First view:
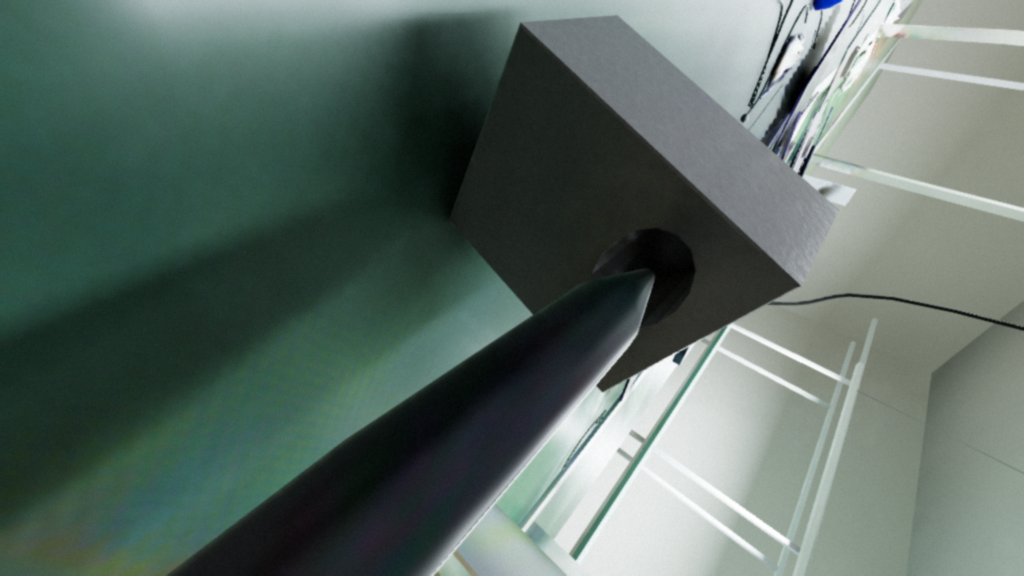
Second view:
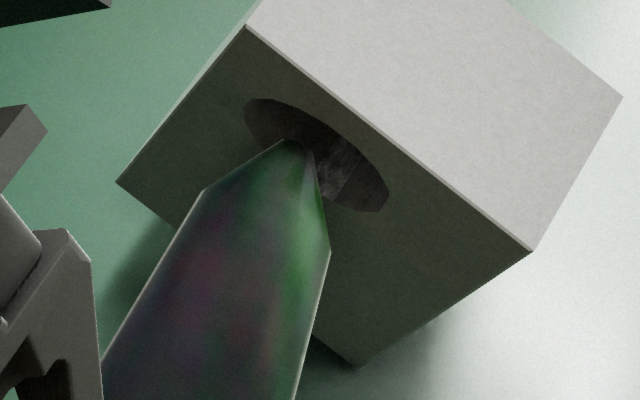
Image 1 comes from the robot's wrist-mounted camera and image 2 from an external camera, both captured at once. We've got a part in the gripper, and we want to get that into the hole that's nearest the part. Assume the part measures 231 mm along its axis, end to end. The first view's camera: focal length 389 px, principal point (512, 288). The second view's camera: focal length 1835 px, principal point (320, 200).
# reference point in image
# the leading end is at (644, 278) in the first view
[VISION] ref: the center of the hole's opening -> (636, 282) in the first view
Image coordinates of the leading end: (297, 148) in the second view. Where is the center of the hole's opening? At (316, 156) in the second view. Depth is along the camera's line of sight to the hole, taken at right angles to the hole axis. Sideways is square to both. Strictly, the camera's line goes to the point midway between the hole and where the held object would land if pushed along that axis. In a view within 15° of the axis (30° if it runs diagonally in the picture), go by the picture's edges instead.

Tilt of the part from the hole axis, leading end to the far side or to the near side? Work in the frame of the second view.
Near side
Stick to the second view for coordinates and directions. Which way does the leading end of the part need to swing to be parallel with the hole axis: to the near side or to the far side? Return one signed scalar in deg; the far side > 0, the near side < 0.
2.0
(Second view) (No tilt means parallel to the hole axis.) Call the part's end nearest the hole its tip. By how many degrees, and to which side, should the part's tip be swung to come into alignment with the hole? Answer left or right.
10.8 degrees, right
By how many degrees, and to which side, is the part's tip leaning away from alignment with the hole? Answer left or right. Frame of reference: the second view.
10.8 degrees, left
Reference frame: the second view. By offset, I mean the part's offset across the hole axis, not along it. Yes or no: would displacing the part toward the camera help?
No
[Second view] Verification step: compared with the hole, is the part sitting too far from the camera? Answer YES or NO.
NO
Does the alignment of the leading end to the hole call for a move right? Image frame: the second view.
Yes
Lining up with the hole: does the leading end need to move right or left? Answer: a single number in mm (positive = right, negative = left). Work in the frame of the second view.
4
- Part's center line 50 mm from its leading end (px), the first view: (510, 397)
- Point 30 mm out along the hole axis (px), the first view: (576, 338)
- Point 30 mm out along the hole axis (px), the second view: (248, 253)
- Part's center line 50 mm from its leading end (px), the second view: (217, 340)
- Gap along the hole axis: 2 mm
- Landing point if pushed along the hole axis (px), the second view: (300, 142)
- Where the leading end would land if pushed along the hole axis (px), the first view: (647, 275)
